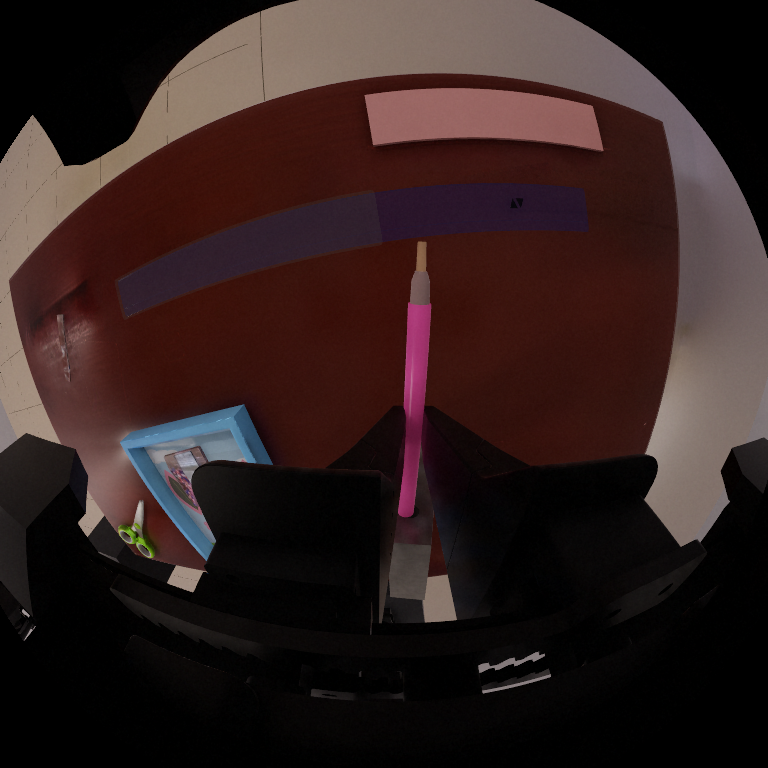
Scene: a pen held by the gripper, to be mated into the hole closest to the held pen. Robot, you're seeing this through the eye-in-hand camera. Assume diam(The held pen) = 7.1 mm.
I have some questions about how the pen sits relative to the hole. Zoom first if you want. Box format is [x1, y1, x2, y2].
[350, 450, 450, 550]
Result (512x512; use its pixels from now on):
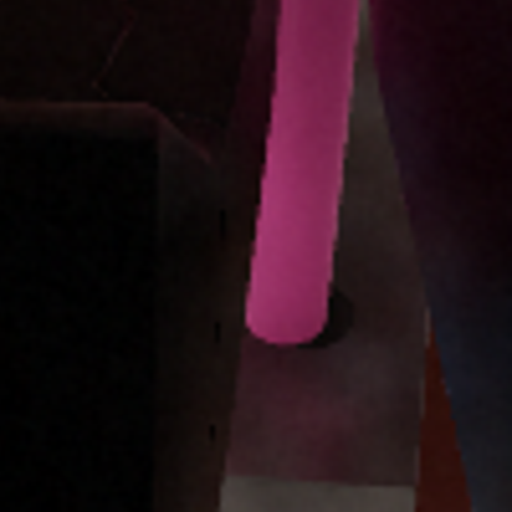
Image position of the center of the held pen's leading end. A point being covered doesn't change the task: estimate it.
(284, 314)
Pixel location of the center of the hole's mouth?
(308, 315)
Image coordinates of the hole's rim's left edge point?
(260, 315)
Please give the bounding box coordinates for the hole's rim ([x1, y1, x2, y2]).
[261, 282, 355, 349]
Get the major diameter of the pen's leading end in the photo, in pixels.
83 px
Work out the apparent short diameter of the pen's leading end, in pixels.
59 px
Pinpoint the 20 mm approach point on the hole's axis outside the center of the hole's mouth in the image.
(311, 150)
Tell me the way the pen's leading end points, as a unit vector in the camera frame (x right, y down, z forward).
[-0.02, 0.91, 0.41]
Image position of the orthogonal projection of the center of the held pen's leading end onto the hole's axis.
(308, 299)
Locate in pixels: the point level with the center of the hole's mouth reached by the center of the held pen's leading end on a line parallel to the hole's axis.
(284, 330)
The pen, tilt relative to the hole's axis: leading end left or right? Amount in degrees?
left, 3.2 deg
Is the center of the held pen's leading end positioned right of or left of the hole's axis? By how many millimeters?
left, 2.0 mm
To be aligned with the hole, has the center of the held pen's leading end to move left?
no
